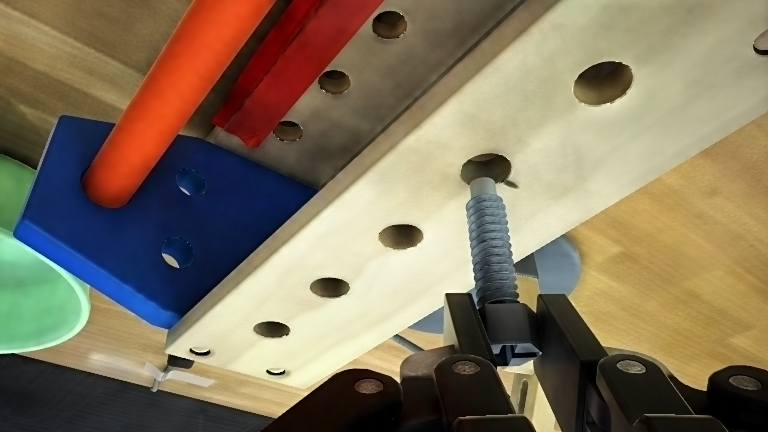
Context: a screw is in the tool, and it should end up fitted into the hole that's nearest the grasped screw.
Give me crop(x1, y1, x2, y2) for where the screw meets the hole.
crop(380, 130, 580, 330)
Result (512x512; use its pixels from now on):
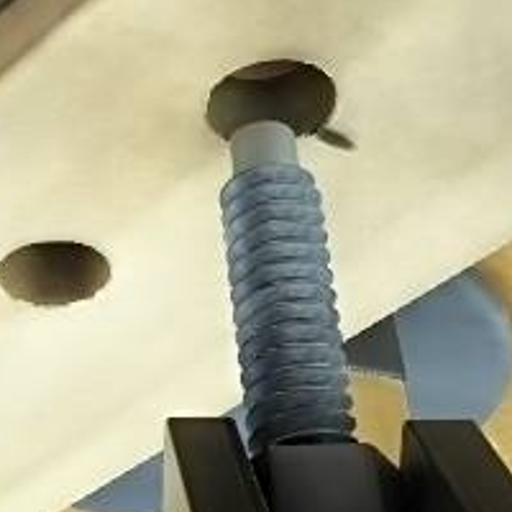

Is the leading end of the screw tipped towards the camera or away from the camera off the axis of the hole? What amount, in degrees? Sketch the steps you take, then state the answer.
Leading end at (261, 136)
30 mm back along its center line: (294, 378)
If it were straight, that would be at (295, 364)
The difference has a component of 14.8 px away from the camera
At about 5.1 px/mm, that's 14.8 / 5.1 = 2.9 mm
Its rear end leans asin(2.9 / 30) = 6° that way, so its leading end points towards the camera
So: 6° towards

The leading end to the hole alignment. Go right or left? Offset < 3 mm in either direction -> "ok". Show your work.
Leading end at (261, 136), hole at (271, 104)
Gap along the axis ≈ 2.6 mm
Pushed straight in, it lands at (259, 118)
Its miss has a component of 14.9 px left
Scale that way ≈ 9.03 px/mm
Offset = 14.9 / 9.03 = 1.7 mm
So: ok

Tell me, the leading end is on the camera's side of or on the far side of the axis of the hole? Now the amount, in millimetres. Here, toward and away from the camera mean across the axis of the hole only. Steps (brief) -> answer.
Leading end at (261, 136), hole at (271, 104)
Gap along the axis ≈ 2.6 mm
Pushed straight in, it lands at (259, 118)
Its miss has a component of 11.9 px away from the camera
Scale that way ≈ 5.71 px/mm
Offset = 11.9 / 5.71 = 2.1 mm
So: 2.1 mm to the far side

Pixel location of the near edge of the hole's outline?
(265, 62)

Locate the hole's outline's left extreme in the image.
(207, 115)

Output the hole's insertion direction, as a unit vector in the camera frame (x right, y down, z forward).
[-0.03, -0.80, 0.60]
